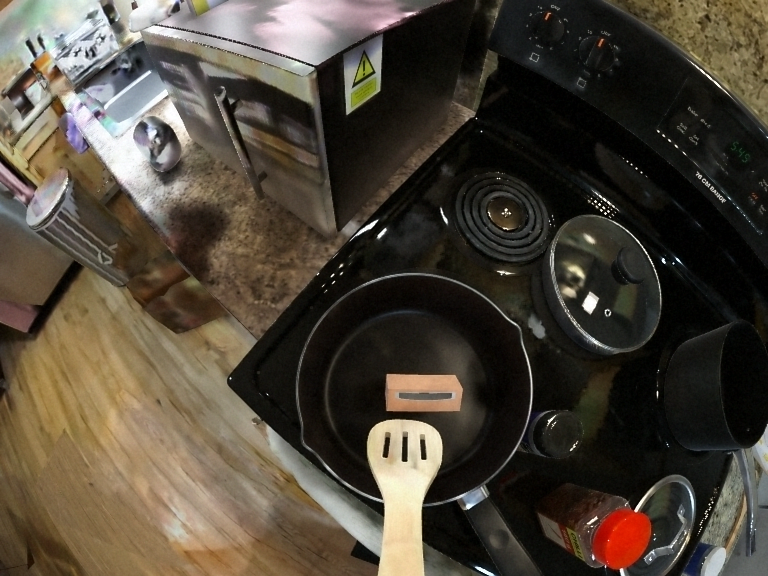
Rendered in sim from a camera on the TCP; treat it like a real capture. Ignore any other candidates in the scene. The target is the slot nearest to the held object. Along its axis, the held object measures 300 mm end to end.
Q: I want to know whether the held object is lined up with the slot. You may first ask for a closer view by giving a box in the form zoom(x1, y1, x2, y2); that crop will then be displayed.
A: zoom(270, 346, 500, 576)
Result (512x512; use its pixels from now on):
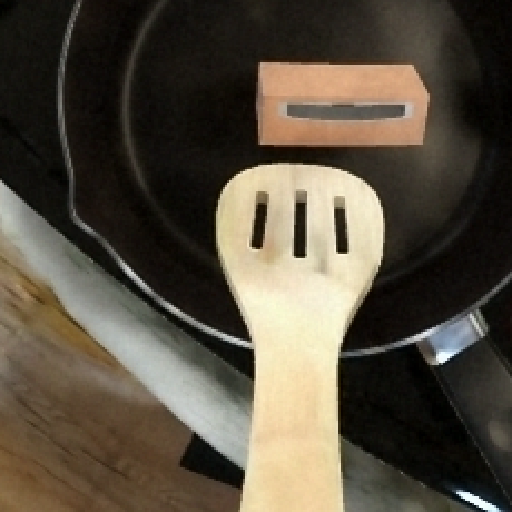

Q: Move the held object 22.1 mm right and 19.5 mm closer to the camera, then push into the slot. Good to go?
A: No. Tilt the held object's rear end 4° right and 6° farther from the camera, pivoting on its leading end. Then make that move, and push it straight in.

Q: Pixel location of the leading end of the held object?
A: (301, 169)

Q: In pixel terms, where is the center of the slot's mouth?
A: (346, 112)

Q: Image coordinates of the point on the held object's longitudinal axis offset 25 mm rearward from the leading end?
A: (301, 199)

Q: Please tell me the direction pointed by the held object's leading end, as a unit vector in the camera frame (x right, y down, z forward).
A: [0.07, -0.06, 1.00]

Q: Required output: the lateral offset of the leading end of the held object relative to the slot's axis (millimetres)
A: 29.5
